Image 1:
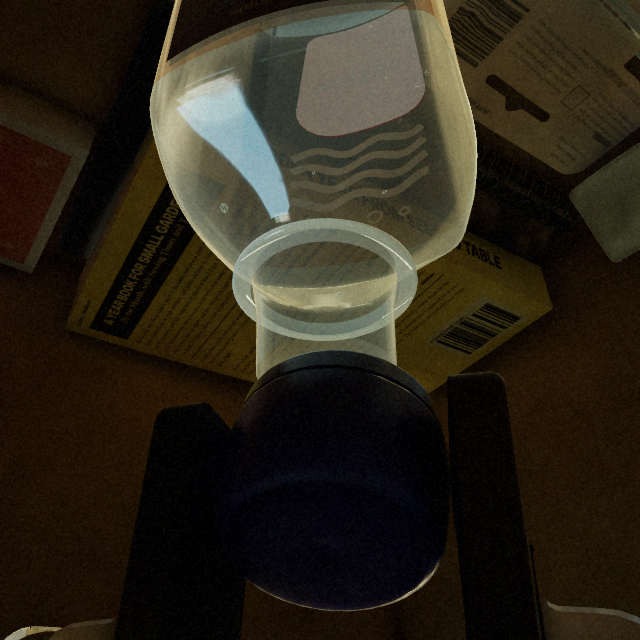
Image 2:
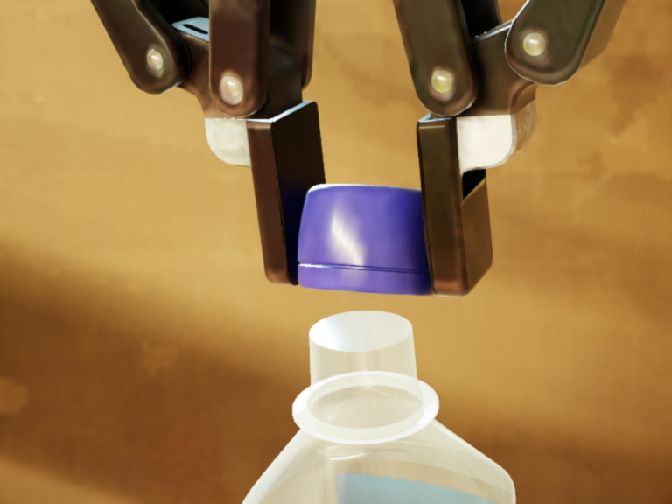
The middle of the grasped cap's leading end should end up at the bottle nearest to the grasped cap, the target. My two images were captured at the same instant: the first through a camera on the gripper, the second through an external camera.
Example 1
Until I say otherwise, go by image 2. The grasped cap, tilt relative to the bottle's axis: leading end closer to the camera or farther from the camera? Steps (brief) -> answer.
If it were straight, the grasped cap would be seen about 69° from end-on
It's seen about 89° from end-on
Its back end leans 89 - 69 = 20° farther from the camera, so its leading end points closer to the camera
Final answer: Closer
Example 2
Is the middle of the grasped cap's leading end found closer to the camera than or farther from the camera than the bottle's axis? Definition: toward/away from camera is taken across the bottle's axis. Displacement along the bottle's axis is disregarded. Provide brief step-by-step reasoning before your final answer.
Image 2: leading end at [366, 291], bottle at [360, 329]
Image 1: leading end at [340, 425], bottle at [326, 375]
Let g be the gap along the axis, d the offset away from image 2's camera, and s the offset to the right in image 2
s ≈ 1.9 mm
In image 2 it looks 8.2 mm out along the axis: 0.92 g + 0.39 d = 8.2
In image 1 it looks 7.7 mm out along the axis: 0.86 g - 0.4 d - 0.32 s = 7.7
Solving: g = 9.3 mm, d = -0.8 mm
Final answer: Closer
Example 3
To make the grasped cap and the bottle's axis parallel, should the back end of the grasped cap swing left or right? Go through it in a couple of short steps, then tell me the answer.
Leading end at [366, 291]
20 mm back along its center line: [373, 199]
If it were straight, that would be at [361, 202]
The difference has a component of 12.3 px right
At about 4.67 px/mm, that's 12.3 / 4.67 = 2.6 mm
Its back end leans asin(2.6 / 20) = 7° that way, so its leading end points left
Final answer: Left
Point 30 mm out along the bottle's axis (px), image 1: [330, 569]
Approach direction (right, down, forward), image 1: [-0.01, -0.81, 0.59]
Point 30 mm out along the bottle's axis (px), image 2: [352, 199]
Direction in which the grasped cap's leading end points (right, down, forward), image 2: [-0.07, 1.00, -0.01]
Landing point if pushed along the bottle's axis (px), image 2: [369, 330]
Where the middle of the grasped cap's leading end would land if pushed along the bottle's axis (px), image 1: [338, 373]
